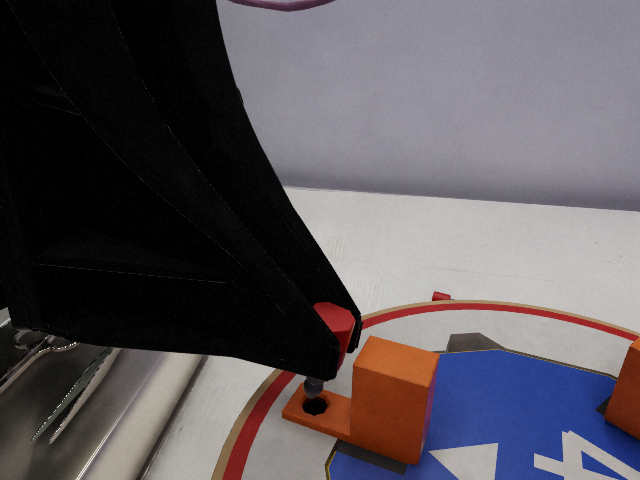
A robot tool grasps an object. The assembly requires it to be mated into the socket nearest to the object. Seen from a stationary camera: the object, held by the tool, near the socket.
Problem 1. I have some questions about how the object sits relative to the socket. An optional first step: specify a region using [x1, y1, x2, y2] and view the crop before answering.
[260, 340, 360, 440]
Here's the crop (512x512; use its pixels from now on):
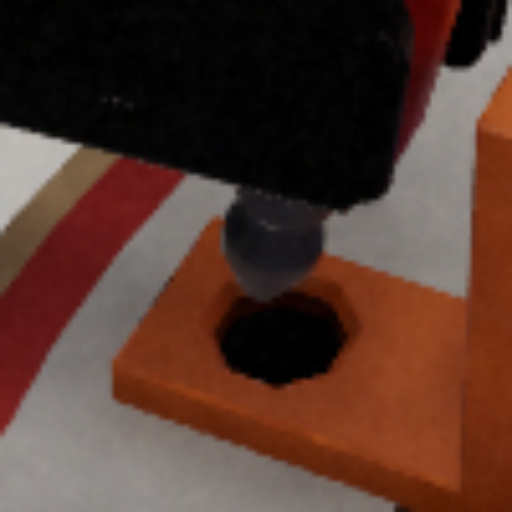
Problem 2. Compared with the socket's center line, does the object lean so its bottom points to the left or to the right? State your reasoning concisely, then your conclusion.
Bottom at (259, 286)
10 mm back along its center line: (291, 166)
If it were straight, that would be at (259, 153)
The difference has a component of 33.0 px to the right
At about 17.63 px/mm, that's 33.0 / 17.63 = 1.9 mm
Its back end leans asin(1.9 / 10) = 11° that way, so its bottom points to the left
Answer: left
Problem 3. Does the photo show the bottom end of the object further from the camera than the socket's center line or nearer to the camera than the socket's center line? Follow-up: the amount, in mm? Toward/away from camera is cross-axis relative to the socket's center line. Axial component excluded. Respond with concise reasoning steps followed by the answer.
Bottom at (259, 286), socket at (280, 324)
Gap along the axis ≈ 4.8 mm
Pushed straight in, it lands at (259, 347)
Its miss has a component of 22.4 px nearer to the camera
Scale that way ≈ 12.57 px/mm
Offset = 22.4 / 12.57 = 1.8 mm
Answer: 1.8 mm nearer
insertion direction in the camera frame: [-0.01, 0.90, 0.43]
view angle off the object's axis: 42 degrees
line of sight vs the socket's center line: 45 degrees
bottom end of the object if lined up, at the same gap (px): (281, 264)
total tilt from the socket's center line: 12 degrees
